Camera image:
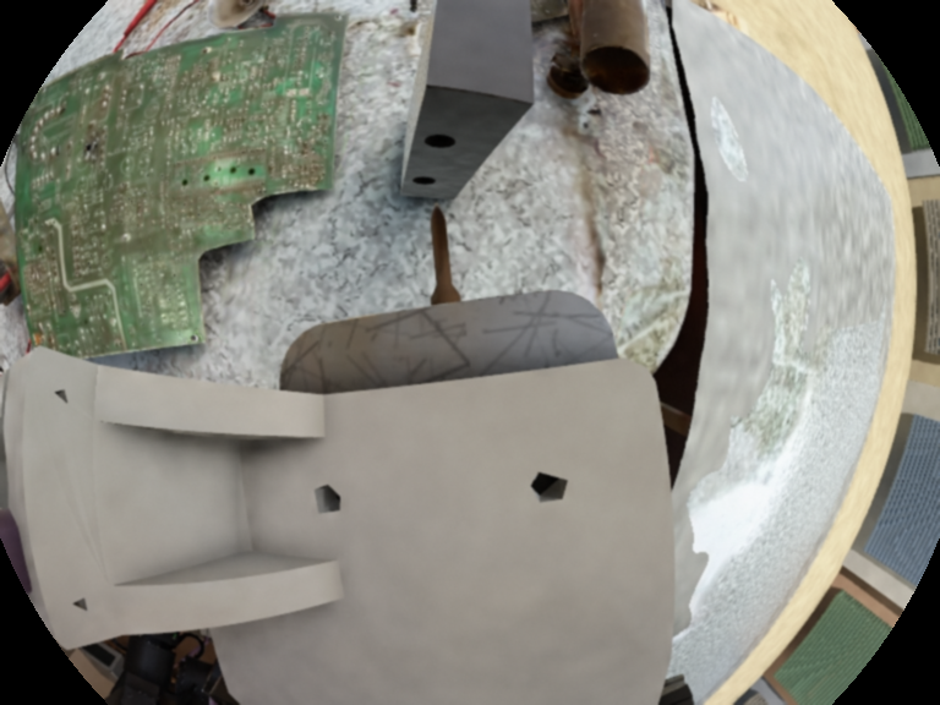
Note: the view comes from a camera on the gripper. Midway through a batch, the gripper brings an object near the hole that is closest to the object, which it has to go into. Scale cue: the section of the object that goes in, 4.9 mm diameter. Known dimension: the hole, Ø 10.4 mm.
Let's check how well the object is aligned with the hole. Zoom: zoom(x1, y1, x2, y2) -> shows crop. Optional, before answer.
zoom(360, 100, 530, 270)
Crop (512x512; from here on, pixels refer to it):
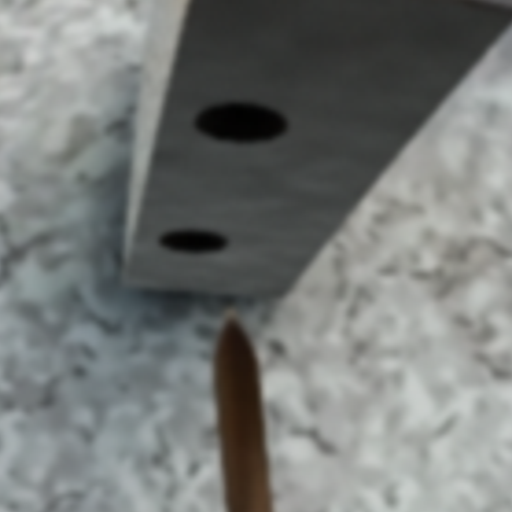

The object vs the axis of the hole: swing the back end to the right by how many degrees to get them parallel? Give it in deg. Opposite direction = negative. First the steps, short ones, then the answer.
Leading end at (229, 299)
10 mm back along its center line: (237, 387)
If it were straight, that would be at (224, 388)
The difference has a component of 13.1 px to the right
At about 9.46 px/mm, that's 13.1 / 9.46 = 1.4 mm
Its back end leans asin(1.4 / 10) = 8° that way, so its leading end points to the left
So: -8

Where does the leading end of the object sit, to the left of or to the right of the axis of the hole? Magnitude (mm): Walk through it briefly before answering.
Leading end at (229, 299), hole at (240, 123)
Gap along the axis ≈ 21.5 mm
Pushed straight in, it lands at (241, 122)
Its miss has a component of 0.1 px to the right
Scale that way ≈ 9.02 px/mm
Offset = 0.1 / 9.02 = 0.0 mm
So: 0.0 mm

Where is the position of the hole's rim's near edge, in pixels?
(242, 103)

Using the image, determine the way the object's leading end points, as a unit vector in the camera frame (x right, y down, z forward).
[-0.10, -0.98, -0.14]

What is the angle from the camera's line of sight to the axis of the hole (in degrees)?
64

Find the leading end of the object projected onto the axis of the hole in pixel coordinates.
(229, 299)

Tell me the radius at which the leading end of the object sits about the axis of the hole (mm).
0.2
